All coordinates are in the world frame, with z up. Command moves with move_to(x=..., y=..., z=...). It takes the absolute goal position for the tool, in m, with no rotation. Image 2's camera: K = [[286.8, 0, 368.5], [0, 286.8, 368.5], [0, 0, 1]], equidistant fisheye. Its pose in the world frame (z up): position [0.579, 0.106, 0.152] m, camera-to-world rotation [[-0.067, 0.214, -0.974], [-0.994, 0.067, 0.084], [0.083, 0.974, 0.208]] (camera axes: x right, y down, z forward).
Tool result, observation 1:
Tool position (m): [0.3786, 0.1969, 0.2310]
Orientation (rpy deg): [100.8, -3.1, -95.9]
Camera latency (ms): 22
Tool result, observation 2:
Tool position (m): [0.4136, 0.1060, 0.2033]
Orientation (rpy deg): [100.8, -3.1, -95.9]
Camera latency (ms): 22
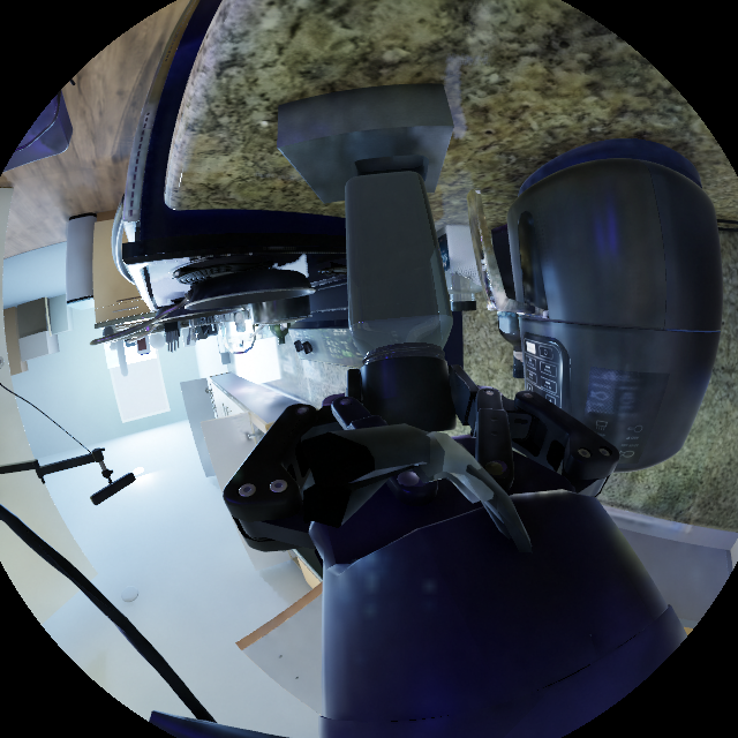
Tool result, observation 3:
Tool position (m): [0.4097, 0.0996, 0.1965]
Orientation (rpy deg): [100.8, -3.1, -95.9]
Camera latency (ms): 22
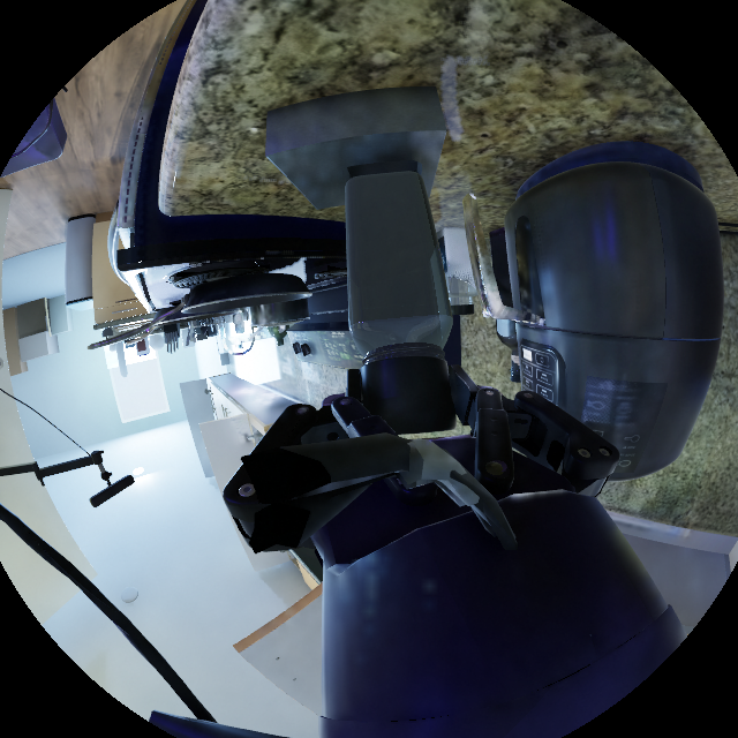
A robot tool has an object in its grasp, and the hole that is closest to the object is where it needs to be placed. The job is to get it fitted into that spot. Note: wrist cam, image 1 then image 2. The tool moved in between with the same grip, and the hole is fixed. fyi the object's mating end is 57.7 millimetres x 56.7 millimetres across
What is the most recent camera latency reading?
22 ms
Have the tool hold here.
move_to(x=0.4097, y=0.0996, z=0.1965)
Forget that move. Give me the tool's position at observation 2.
[0.4136, 0.1060, 0.2033]
